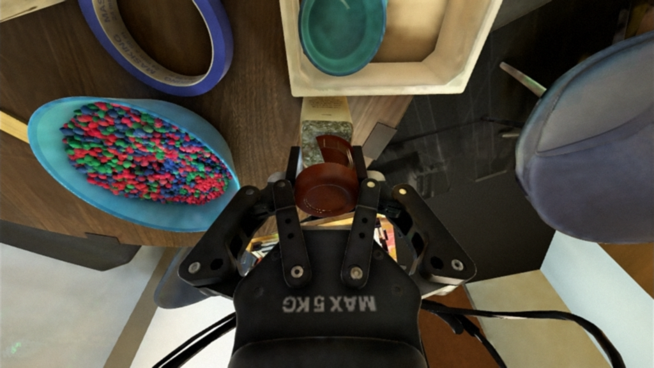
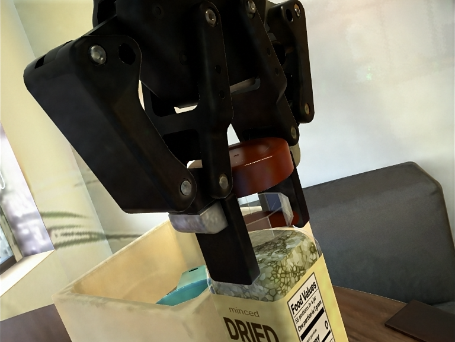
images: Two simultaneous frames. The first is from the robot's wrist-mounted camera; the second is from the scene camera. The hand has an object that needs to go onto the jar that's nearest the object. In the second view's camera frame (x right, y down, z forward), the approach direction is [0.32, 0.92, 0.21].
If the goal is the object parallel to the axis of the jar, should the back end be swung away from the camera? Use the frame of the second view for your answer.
Yes
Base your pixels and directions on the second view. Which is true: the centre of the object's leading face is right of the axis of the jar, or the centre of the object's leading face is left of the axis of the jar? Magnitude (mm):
Right, 3.2 mm
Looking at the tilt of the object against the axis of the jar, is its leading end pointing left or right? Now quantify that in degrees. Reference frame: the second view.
Left, 2°
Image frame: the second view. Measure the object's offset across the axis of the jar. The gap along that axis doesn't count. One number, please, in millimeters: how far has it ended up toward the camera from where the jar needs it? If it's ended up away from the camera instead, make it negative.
+3.0 mm
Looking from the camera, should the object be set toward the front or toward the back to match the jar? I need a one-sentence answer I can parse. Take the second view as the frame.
It should be set toward the back.
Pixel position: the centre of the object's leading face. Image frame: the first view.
x=326, y=185
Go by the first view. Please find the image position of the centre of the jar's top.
x=326, y=168
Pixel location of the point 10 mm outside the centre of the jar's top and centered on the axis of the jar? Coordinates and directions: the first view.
x=326, y=177
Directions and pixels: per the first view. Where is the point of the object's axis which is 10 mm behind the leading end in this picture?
x=326, y=197
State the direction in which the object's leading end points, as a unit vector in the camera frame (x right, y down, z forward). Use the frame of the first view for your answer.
[-0.01, -0.74, 0.67]
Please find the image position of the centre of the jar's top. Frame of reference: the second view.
x=245, y=209
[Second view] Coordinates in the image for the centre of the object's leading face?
x=243, y=180
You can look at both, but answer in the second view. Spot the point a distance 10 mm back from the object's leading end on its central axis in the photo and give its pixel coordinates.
x=237, y=158
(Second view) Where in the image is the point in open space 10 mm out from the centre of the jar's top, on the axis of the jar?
x=238, y=189
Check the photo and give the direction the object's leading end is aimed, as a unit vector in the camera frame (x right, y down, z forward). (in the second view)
[0.28, 0.92, 0.26]
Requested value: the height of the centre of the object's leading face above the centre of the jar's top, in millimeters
14.0 mm
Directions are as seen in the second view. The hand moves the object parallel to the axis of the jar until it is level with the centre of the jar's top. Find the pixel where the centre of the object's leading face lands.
x=253, y=209
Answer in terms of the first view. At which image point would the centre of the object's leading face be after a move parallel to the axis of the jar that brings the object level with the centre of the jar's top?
x=326, y=172
